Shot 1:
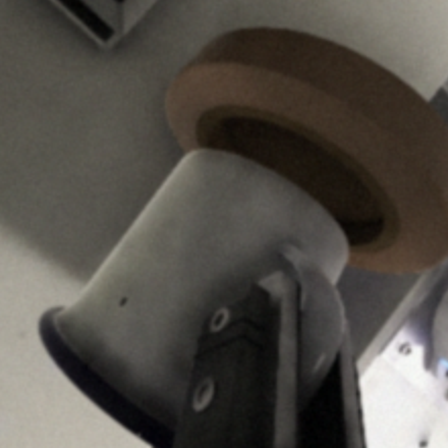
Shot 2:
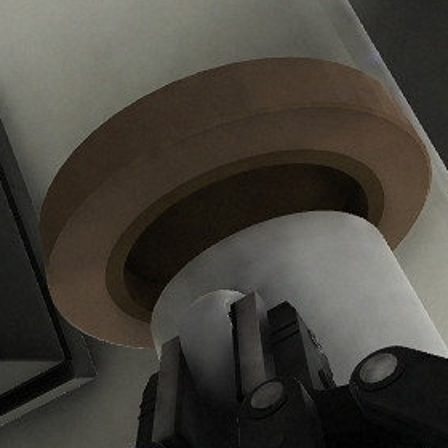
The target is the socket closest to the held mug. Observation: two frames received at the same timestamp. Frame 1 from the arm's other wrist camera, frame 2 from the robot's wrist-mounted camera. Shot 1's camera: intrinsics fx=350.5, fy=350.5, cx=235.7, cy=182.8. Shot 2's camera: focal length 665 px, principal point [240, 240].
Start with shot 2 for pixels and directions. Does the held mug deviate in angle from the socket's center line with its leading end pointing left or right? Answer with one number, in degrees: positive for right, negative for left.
-2
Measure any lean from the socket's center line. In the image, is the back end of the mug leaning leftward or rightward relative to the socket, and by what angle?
Rightward, 2°
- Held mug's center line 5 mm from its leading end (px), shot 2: [271, 295]
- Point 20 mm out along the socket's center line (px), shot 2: [269, 303]
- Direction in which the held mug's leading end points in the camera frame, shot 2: [-0.34, -0.78, 0.52]
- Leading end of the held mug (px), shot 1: [265, 204]
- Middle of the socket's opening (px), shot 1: [286, 188]
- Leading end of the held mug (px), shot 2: [265, 283]
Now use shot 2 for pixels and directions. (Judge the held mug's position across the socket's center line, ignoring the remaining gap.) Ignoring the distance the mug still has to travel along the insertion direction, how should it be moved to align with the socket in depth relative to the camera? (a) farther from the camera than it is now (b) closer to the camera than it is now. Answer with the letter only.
b
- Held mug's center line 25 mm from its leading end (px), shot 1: [234, 252]
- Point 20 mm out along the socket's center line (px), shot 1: [261, 226]
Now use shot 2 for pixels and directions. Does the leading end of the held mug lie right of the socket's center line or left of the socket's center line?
Right
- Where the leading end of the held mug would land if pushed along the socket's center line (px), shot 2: [257, 261]
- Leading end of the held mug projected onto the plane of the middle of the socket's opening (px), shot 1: [275, 189]
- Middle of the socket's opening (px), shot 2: [249, 251]
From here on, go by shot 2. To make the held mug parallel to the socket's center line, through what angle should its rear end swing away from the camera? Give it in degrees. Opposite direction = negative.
-1
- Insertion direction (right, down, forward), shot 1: [0.54, -0.76, 0.35]
